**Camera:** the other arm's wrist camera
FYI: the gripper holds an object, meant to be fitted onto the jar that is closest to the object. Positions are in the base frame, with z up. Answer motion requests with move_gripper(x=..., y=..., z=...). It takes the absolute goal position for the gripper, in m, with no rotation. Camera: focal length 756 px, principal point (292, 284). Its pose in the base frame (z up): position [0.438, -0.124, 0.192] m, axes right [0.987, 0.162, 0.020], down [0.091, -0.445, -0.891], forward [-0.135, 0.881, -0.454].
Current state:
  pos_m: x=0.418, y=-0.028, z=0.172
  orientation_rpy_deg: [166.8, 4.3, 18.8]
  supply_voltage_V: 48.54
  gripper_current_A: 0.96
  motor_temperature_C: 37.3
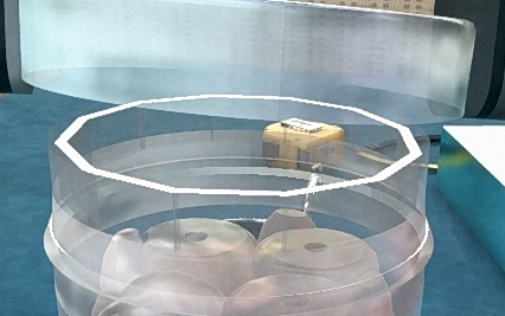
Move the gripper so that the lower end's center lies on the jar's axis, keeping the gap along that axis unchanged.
move_gripper(x=0.417, y=-0.025, z=0.172)

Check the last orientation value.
[166.8, 4.3, 18.8]
